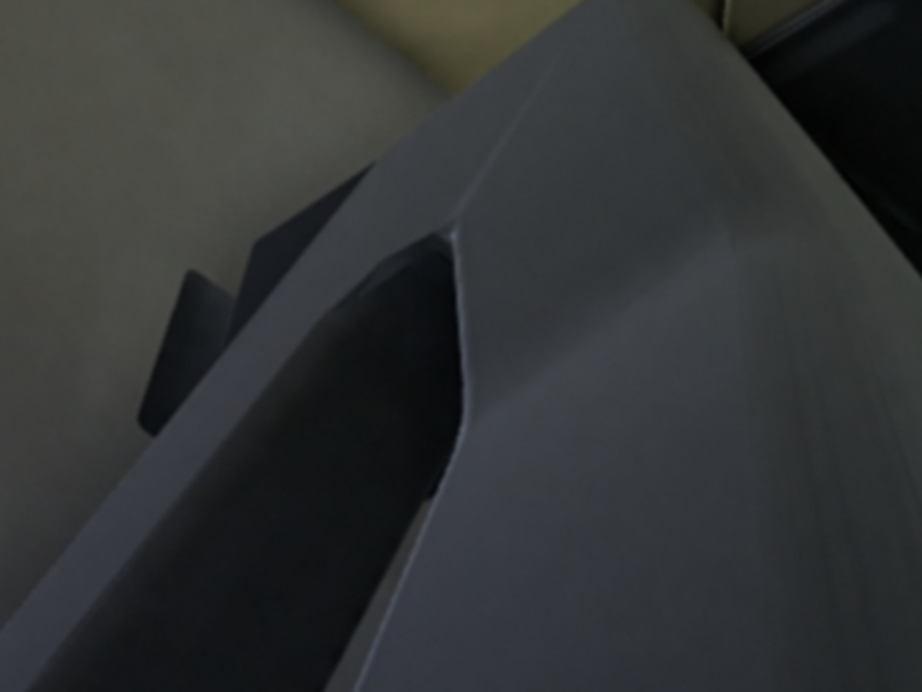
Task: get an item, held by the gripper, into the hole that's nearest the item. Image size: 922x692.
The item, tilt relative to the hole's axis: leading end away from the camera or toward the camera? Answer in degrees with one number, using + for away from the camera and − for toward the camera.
0

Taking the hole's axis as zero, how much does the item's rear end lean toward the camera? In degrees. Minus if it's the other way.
0

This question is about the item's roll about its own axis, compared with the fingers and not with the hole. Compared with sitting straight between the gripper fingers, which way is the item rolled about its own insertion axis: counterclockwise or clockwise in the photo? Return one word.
counterclockwise

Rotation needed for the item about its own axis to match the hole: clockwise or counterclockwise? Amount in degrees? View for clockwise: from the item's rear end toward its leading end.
0°

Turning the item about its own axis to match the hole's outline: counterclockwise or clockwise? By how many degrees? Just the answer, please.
0°

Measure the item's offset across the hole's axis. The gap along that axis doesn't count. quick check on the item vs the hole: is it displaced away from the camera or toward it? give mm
toward the camera, 2.7 mm

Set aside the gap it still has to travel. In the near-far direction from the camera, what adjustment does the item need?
Move it farther from the camera.
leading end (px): [323, 378]
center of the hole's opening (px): [263, 412]
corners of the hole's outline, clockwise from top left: [188, 264], [379, 401], [340, 564], [134, 424]
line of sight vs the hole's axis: 46°
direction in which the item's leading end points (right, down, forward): [-0.65, 0.48, 0.59]
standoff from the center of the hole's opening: 6.9 mm
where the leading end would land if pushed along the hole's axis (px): [228, 434]
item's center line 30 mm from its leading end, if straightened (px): [847, 70]
